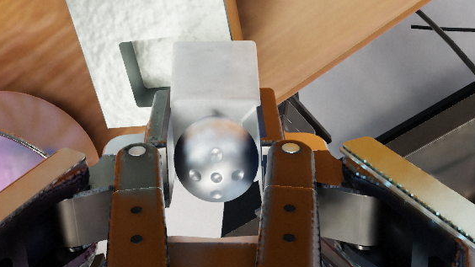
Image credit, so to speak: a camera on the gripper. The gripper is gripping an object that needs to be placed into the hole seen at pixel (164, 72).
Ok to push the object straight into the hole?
Not yet. Swing the object's back end 3° left and 14° farther from the camera, pivoting on its leading end. Roll it 10° counterclockwise, as seen from its back end. Move the object 22 mm left and 11 mm farther from the camera. Then slide it straight in.
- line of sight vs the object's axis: 20°
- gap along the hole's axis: 11 mm
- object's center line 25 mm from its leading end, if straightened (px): [207, 115]
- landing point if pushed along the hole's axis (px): [217, 66]
